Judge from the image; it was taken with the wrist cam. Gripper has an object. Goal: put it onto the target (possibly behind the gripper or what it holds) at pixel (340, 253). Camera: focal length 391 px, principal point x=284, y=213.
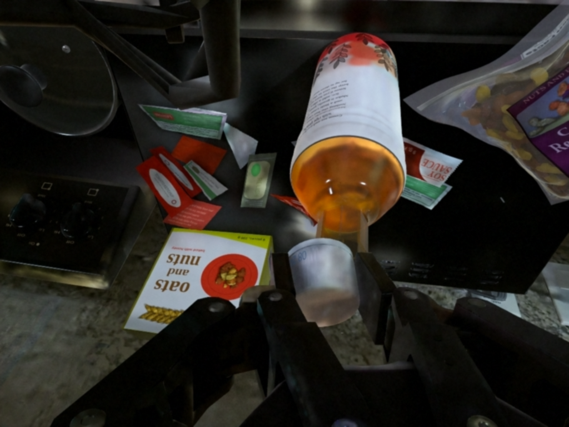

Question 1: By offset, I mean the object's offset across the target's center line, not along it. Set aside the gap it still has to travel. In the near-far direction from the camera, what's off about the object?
It's too near the camera.
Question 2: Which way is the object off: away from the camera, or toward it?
toward
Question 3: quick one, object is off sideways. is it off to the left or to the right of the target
to the left
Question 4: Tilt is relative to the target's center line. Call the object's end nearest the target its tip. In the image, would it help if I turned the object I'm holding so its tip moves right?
Yes
